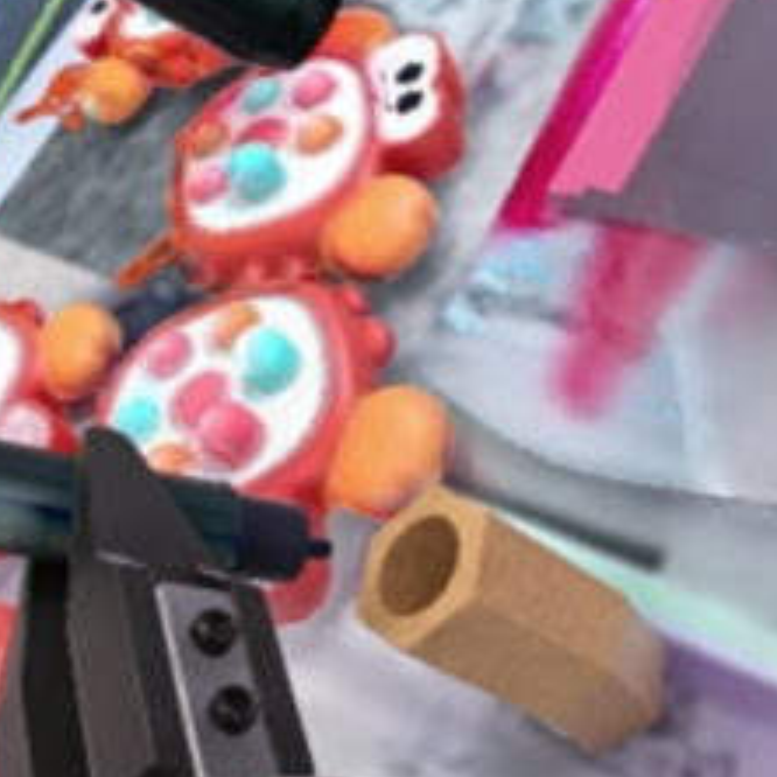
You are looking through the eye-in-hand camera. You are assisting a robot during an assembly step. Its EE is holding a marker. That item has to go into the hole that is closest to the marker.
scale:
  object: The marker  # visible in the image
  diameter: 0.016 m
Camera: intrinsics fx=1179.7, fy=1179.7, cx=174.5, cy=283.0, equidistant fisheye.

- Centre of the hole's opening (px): [418, 565]
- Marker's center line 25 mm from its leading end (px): [193, 529]
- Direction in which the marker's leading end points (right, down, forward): [0.87, 0.24, 0.44]
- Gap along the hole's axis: 19.2 mm
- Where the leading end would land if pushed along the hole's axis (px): [414, 594]
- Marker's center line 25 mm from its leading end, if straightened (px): [208, 483]
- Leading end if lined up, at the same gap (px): [336, 520]

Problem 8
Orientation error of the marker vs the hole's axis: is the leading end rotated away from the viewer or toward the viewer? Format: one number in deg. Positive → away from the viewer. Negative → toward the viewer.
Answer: 2

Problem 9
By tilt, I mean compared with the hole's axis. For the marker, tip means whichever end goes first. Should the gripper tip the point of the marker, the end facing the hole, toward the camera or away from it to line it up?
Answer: Toward the camera

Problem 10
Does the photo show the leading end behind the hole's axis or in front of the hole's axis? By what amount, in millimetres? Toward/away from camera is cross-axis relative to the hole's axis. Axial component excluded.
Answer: 2.7 mm in front

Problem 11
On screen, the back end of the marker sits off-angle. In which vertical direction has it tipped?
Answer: Down

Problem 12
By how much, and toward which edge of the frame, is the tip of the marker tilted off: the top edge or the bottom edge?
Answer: 16° toward the top edge
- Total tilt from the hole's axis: 16°
